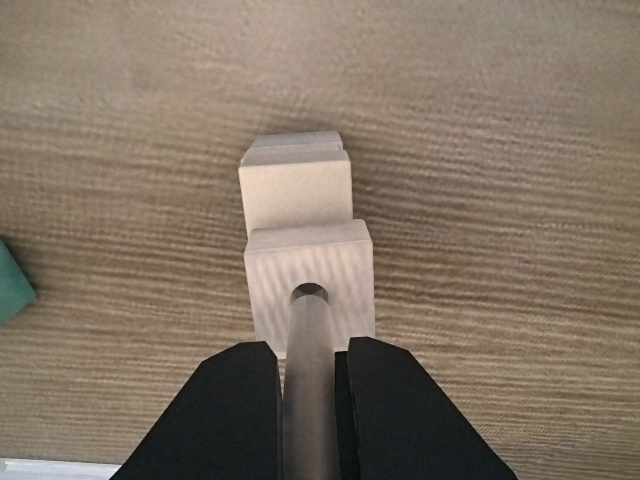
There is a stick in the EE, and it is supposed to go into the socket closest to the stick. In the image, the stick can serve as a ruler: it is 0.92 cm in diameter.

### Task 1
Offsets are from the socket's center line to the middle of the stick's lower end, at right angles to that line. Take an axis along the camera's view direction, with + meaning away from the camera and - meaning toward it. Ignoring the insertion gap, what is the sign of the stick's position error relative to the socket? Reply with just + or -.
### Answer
-
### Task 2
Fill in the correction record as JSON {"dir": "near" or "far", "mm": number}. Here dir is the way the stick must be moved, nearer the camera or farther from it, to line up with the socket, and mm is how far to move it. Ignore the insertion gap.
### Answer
{"dir": "far", "mm": 2}
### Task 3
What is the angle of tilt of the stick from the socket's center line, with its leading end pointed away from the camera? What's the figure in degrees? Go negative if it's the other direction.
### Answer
0
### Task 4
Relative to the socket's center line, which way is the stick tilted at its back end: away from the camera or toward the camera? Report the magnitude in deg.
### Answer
0°
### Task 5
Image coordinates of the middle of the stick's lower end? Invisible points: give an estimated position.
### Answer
(310, 312)
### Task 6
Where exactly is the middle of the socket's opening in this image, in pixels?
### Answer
(309, 301)
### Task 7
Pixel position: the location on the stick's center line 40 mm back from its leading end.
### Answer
(311, 460)
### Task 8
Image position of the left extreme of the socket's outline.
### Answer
(289, 301)
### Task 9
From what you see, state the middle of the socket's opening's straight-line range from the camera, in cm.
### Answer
11.1 cm
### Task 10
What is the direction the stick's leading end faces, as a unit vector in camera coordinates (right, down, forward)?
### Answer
[-0.02, -0.37, 0.93]
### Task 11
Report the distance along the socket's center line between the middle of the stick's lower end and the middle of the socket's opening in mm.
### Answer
9 mm
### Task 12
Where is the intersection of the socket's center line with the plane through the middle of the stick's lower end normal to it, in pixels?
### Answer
(309, 321)
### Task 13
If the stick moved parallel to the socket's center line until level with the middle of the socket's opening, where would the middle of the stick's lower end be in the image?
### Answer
(309, 292)
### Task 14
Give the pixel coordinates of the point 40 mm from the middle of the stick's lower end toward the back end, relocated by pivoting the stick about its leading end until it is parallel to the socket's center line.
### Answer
(310, 459)
